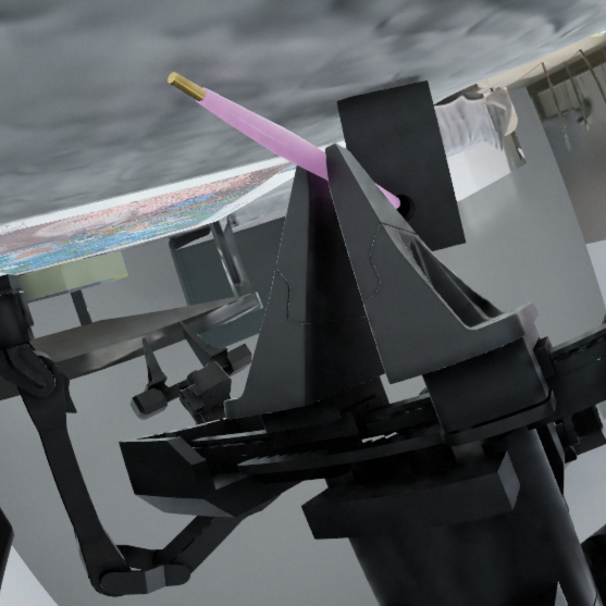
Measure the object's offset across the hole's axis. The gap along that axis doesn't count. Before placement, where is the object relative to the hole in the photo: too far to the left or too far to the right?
It's too far to the left.
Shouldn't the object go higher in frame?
No
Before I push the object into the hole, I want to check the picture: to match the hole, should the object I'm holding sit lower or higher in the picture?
lower
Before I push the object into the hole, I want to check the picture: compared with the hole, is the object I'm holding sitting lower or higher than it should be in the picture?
higher
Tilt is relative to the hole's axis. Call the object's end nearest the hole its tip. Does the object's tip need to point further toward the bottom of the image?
No
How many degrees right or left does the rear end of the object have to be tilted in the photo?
24° right.
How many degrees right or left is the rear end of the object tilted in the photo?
24° left.
